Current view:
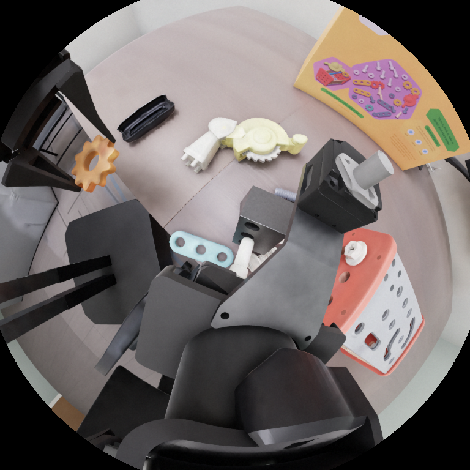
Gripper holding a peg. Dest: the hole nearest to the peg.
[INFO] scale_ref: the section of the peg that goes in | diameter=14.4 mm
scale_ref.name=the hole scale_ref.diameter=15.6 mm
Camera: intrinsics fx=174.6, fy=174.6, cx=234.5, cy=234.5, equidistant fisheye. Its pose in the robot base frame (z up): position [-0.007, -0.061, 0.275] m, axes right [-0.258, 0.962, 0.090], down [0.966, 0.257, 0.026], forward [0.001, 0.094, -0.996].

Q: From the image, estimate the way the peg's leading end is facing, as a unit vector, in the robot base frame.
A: [-0.84, 0.12, -0.53]
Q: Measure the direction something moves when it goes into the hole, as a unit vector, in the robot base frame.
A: [-0.93, 0.17, -0.32]
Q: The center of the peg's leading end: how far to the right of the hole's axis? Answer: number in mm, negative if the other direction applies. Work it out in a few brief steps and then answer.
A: Leading end at (248, 240), hole at (247, 235)
Gap along the axis ≈ 3.1 mm
Pushed straight in, it lands at (249, 237)
Its miss has a component of 2.8 px to the right
Scale that way ≈ 0.9 px/mm
Offset = 2.8 / 0.9 = 3.1 mm
=> 3.1
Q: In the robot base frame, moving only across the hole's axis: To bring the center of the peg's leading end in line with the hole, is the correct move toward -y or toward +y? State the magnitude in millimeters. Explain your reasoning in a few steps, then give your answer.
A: Move to the right ≈ -3.1 mm, along [0.12, 0.98, 0.17]
Move further from the camera ≈ -3.3 mm, along [0.34, 0.12, -0.93]
y: -3.1 × 0.98 + -3.3 × 0.12 = -3.4 mm
=> -y, 3.4 mm
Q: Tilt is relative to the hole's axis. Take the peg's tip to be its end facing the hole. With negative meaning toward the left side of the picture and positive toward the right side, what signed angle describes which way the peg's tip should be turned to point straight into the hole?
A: +4°
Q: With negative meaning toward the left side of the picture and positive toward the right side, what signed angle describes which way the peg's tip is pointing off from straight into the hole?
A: -4°
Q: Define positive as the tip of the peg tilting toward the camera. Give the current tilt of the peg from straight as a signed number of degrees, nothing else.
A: -13
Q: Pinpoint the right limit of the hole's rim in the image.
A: (253, 238)
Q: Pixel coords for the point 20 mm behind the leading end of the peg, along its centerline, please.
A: (243, 255)
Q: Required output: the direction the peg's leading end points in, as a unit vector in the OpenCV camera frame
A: [0.29, -0.79, 0.53]
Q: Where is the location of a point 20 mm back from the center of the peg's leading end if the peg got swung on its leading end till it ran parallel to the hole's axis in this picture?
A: (241, 256)
